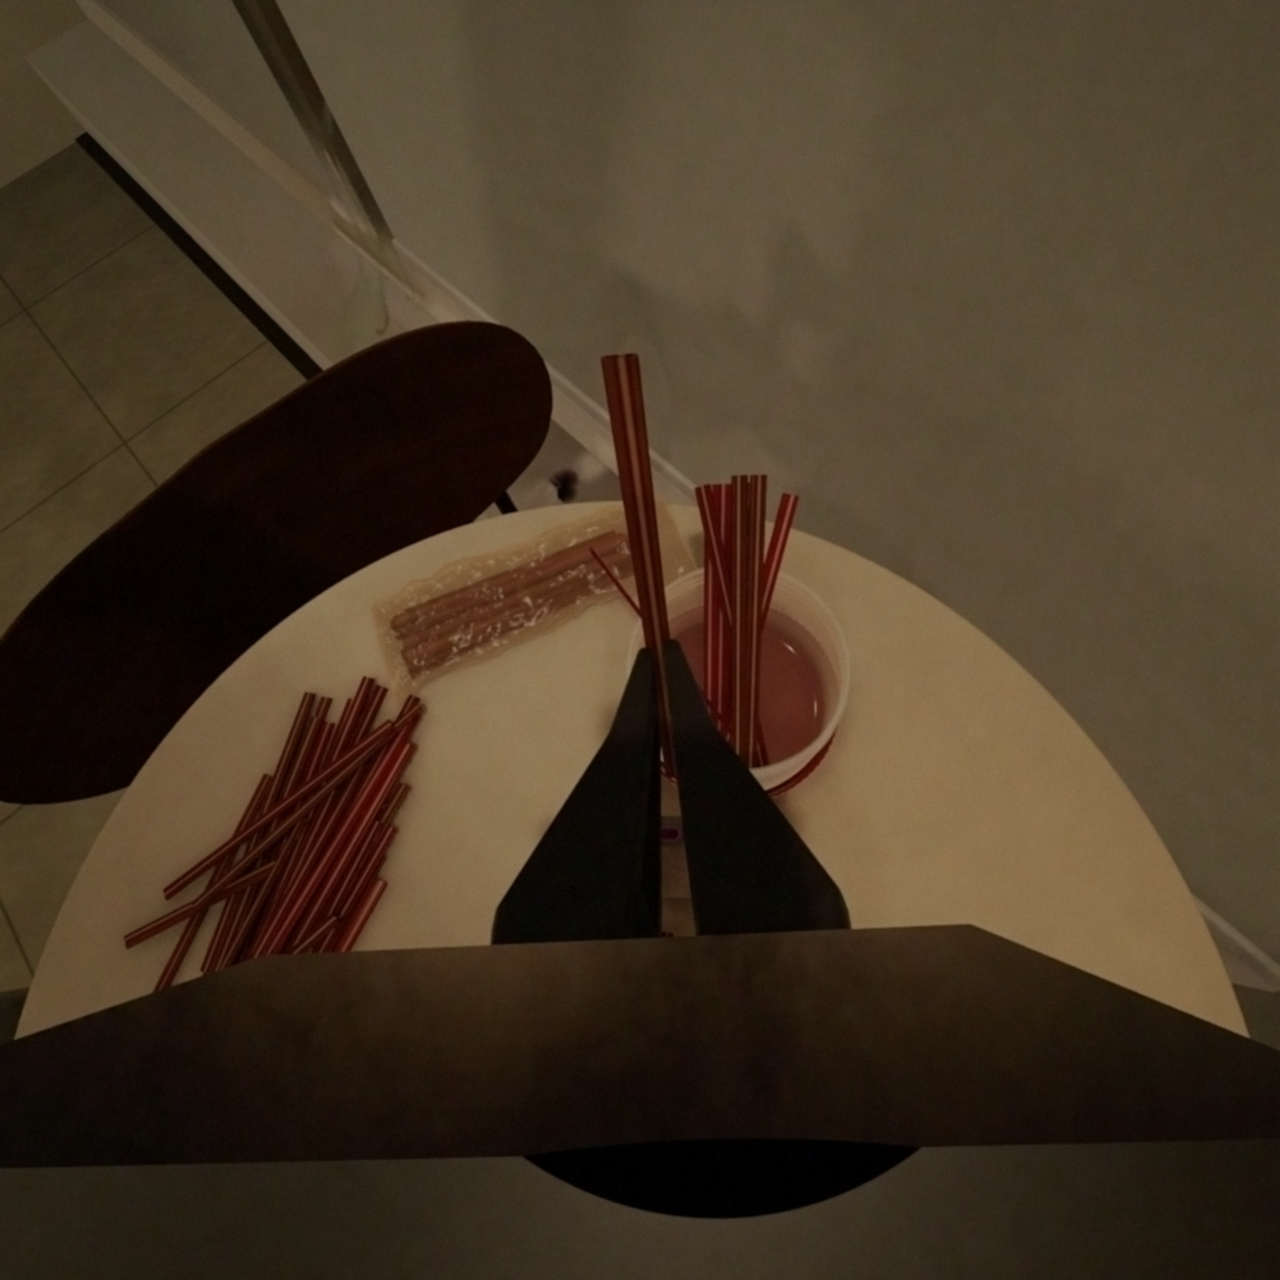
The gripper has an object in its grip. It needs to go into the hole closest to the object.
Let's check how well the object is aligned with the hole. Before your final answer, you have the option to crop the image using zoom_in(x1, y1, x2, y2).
zoom_in(610, 730, 750, 870)
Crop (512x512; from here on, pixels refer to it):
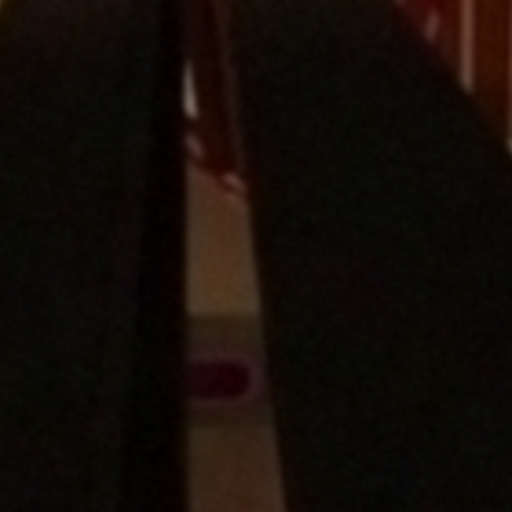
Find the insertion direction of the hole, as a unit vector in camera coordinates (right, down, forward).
[0.13, 0.63, 0.77]
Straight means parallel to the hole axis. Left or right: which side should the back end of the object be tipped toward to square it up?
Left
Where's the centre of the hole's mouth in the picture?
[205, 380]
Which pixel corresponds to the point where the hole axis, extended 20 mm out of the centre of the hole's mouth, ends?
[181, 285]
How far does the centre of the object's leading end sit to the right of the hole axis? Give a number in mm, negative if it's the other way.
6.9
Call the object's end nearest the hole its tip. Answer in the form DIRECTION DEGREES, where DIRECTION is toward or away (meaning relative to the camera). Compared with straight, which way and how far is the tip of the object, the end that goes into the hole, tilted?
toward 4
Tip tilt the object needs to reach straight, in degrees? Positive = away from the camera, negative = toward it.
+4°
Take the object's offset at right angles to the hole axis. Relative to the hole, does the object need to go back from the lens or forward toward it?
Forward toward the lens, 8.4 mm.
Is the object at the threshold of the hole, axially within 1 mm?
no
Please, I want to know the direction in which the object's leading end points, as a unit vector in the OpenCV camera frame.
[0.11, 0.68, 0.72]
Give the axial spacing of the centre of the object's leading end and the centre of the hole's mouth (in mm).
21.9
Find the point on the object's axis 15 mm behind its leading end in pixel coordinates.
[226, 66]
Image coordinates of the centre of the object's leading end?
[239, 166]
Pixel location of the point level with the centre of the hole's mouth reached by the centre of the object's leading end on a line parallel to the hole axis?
[260, 276]
